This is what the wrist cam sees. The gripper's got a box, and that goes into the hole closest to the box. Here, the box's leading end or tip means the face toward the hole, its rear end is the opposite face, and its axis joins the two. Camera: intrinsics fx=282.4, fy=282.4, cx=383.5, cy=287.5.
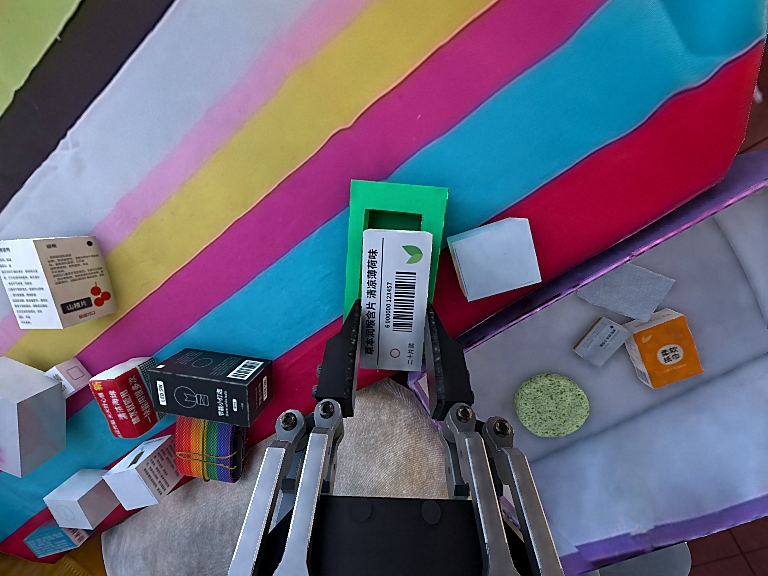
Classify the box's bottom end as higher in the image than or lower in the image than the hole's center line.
Lower
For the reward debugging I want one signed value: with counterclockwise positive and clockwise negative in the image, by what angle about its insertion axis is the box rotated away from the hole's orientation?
3°
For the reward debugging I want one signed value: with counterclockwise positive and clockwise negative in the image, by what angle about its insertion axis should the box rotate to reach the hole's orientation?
-3°
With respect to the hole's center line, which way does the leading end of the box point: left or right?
Left
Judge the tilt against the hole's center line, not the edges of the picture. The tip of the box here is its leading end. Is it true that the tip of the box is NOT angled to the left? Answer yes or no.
no
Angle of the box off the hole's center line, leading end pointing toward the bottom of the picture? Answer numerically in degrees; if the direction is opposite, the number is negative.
1
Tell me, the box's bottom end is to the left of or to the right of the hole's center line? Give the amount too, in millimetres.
5 mm right
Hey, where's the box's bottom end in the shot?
(393, 292)
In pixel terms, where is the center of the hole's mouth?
(387, 273)
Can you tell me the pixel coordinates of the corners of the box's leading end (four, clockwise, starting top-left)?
(367, 228), (426, 231), (417, 350), (364, 347)
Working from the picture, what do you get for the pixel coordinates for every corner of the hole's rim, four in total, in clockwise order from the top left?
(364, 208), (422, 213), (408, 331), (356, 324)
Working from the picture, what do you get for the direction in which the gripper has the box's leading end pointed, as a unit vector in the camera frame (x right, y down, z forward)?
[0.03, -0.24, 0.97]
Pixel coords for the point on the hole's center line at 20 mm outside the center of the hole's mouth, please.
(383, 280)
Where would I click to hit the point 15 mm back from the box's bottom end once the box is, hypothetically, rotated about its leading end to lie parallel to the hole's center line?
(391, 299)
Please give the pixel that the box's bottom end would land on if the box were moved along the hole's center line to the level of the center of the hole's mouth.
(395, 288)
